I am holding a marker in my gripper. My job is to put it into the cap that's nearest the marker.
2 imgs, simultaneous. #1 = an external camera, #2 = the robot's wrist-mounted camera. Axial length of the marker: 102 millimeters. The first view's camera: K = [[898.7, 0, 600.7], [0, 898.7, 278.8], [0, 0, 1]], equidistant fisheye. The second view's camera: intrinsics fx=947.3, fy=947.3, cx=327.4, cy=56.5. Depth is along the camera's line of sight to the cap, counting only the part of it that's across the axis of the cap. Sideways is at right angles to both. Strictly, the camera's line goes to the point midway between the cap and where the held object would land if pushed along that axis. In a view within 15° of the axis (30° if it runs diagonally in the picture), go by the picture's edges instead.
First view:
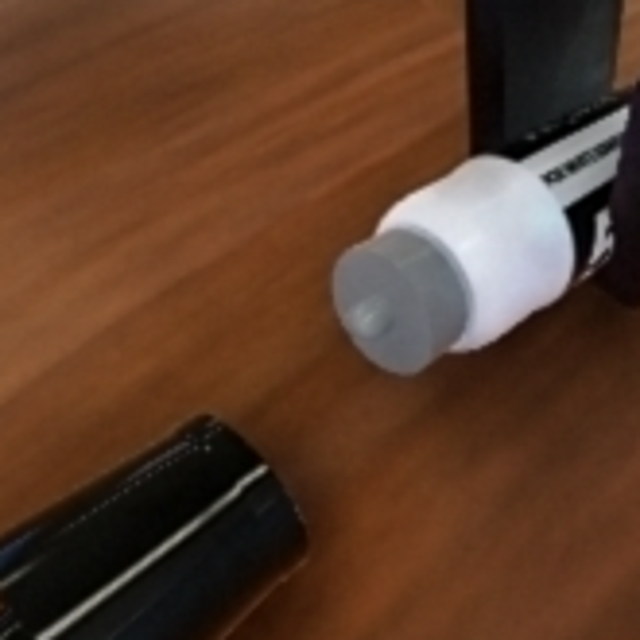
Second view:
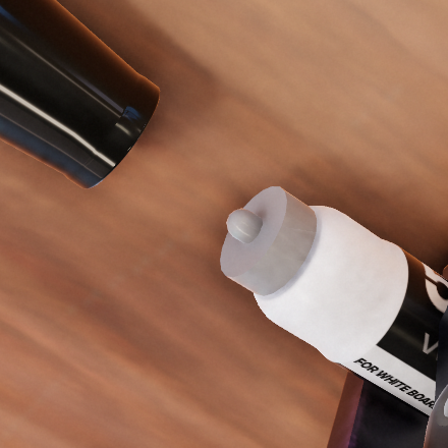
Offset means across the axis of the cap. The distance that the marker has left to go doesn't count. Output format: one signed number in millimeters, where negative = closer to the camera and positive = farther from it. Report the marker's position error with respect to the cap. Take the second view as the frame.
-6.6
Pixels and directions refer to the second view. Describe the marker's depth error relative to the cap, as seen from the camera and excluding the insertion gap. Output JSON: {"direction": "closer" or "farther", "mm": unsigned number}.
{"direction": "closer", "mm": 6.6}
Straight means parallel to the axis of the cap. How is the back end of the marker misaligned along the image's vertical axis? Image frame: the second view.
Tilted up
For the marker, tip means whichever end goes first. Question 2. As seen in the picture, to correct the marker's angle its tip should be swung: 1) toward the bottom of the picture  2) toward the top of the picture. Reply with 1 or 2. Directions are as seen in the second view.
2
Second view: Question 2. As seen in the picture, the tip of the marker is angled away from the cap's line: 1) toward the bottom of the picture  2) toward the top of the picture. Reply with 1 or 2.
1
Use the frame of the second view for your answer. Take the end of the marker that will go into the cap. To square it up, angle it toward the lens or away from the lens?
Away from the lens
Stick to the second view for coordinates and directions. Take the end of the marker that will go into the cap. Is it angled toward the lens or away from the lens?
Toward the lens
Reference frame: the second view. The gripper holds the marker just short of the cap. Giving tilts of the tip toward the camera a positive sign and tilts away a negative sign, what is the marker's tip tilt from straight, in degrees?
+3°
